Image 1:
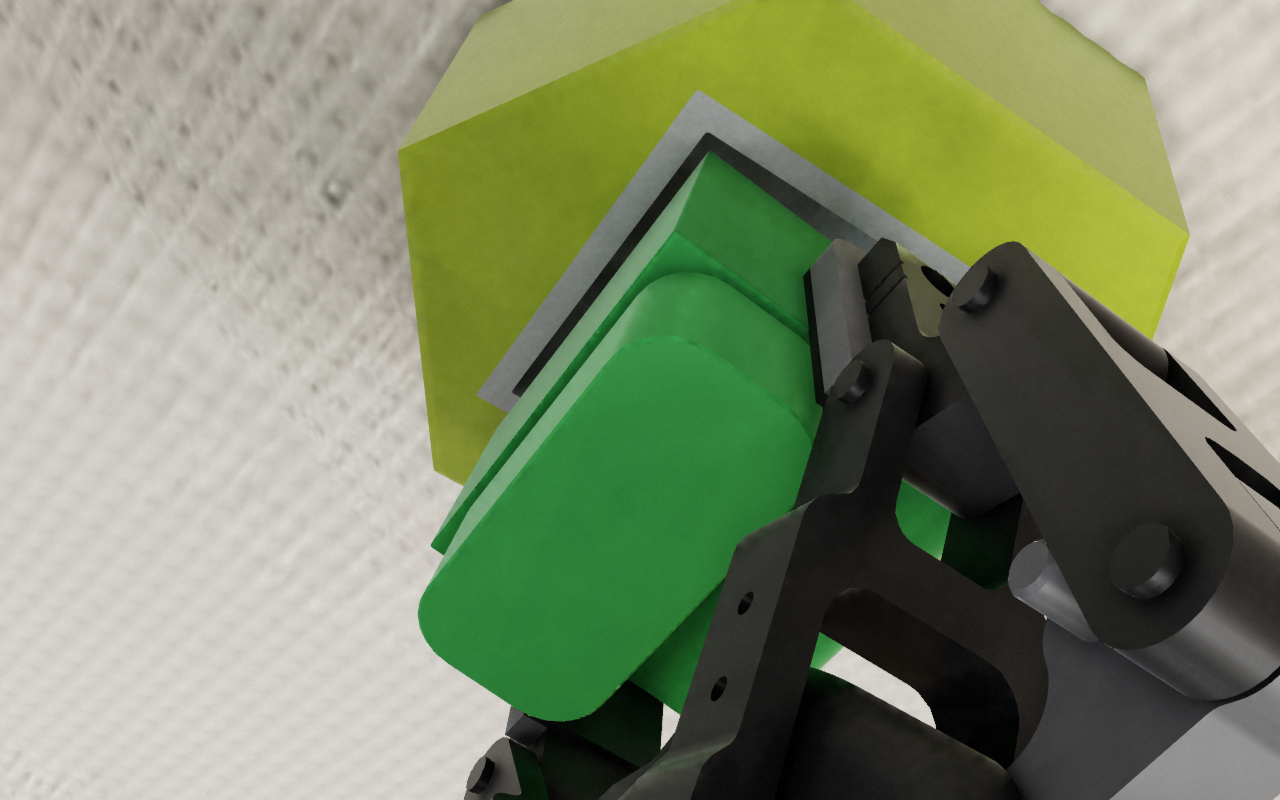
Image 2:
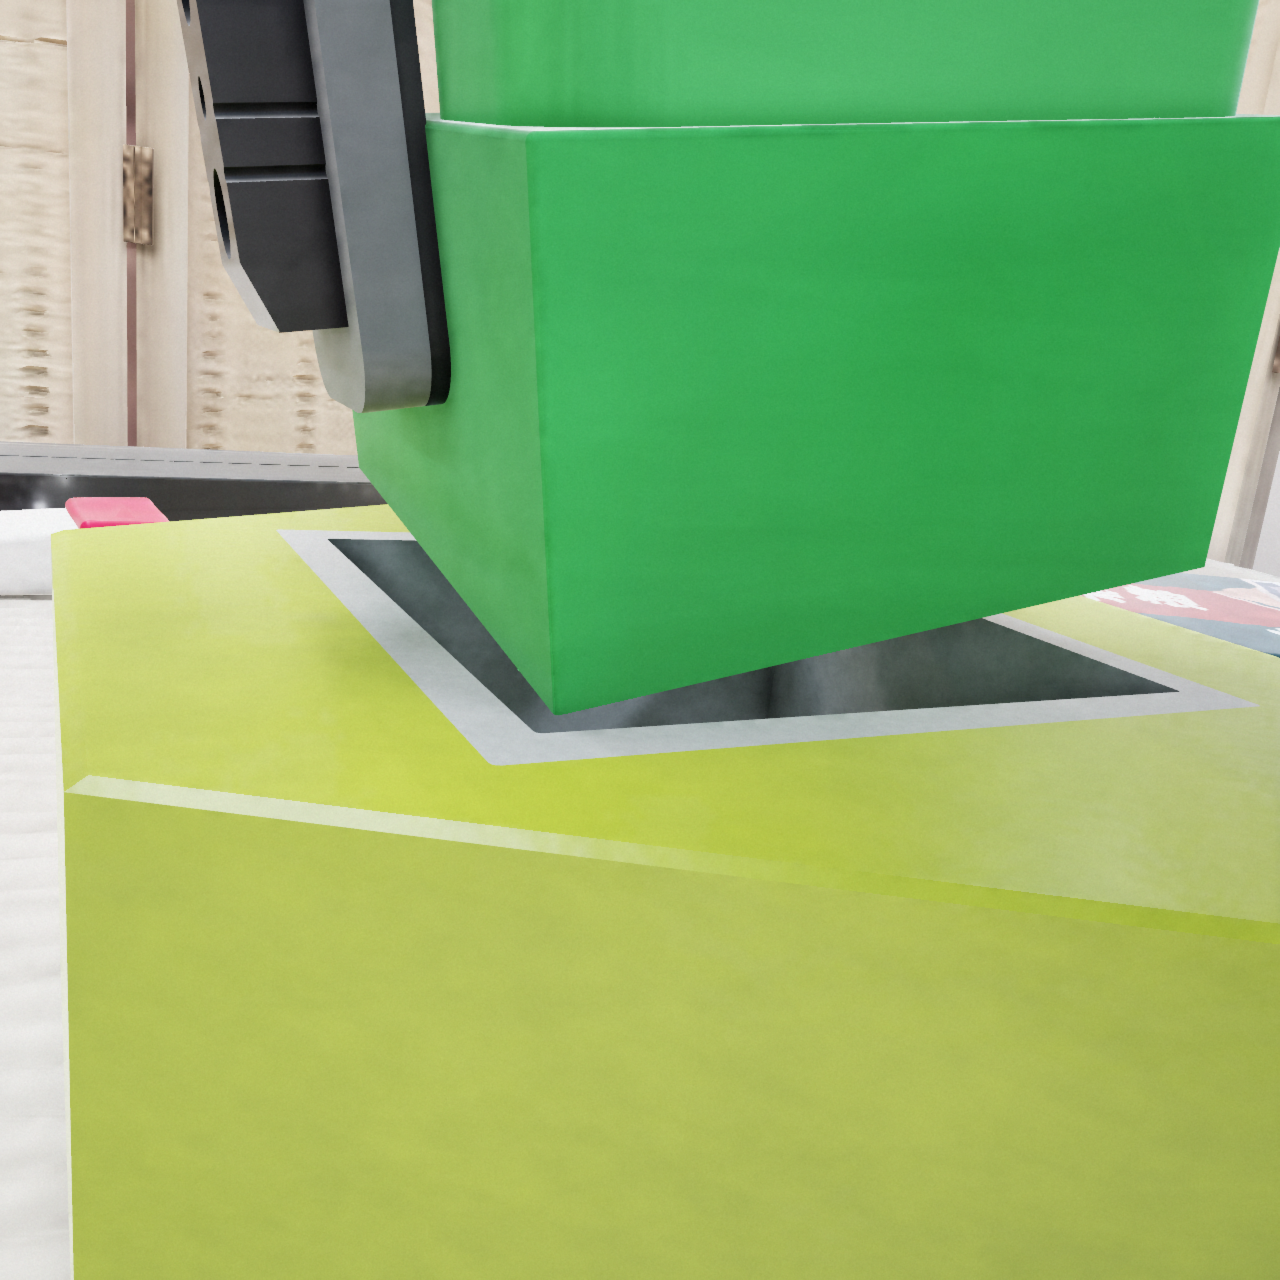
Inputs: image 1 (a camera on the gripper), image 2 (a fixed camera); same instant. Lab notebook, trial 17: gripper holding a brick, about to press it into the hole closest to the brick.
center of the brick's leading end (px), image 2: (732, 510)
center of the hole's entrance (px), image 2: (709, 607)
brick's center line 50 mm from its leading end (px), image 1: (713, 585)
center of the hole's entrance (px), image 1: (760, 370)
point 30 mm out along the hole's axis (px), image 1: (742, 492)
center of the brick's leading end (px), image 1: (748, 410)
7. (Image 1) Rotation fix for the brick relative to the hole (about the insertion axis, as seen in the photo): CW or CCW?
CCW
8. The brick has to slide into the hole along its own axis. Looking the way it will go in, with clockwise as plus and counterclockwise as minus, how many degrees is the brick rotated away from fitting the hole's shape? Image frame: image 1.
+2°
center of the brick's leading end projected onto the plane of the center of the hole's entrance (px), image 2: (719, 609)
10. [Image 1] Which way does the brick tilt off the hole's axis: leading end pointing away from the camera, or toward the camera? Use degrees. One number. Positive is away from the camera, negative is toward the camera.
13
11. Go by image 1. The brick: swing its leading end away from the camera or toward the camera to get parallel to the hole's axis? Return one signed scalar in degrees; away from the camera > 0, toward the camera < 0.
-13
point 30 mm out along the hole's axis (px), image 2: (747, 310)
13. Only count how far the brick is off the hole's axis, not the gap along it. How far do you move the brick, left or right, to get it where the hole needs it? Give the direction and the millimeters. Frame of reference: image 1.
1.0 mm right
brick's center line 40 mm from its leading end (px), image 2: (747, 72)
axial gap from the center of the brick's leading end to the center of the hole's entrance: 10.4 mm
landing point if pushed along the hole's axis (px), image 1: (754, 371)
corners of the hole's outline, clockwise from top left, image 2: (325, 538), (790, 547), (1183, 692), (535, 733)
